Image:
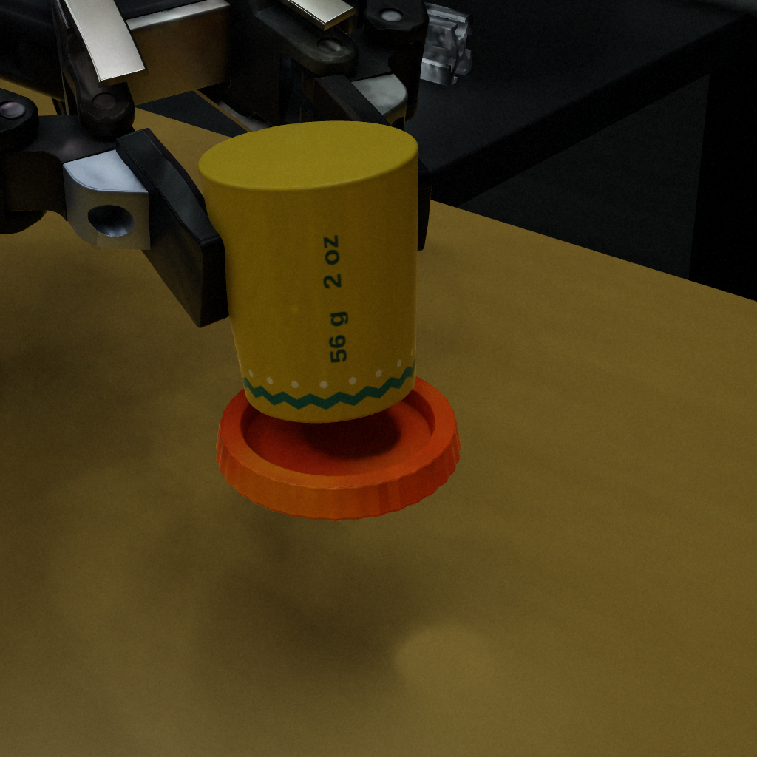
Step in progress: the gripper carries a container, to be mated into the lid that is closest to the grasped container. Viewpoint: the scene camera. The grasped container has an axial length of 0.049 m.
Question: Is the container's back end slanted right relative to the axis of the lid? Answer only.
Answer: no
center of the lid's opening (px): (337, 420)
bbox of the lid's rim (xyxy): [241, 371, 433, 474]
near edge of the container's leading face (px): (330, 423)
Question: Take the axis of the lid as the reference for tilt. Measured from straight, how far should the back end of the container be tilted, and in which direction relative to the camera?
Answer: 6°, toward the camera
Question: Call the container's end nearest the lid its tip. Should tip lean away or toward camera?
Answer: away
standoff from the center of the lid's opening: 6.9 mm
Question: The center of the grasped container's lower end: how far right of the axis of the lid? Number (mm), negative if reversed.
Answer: -1.3
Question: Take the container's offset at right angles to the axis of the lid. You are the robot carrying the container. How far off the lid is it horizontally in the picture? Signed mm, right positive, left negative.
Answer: -1.3 mm
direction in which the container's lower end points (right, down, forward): [0.08, 0.90, 0.42]
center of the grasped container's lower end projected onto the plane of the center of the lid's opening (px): (331, 414)
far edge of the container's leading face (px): (330, 350)
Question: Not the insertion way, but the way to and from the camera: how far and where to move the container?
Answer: 2.2 mm closer to the camera
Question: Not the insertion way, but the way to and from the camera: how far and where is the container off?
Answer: 2.2 mm too far from the camera
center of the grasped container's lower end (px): (330, 385)
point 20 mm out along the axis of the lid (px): (336, 334)
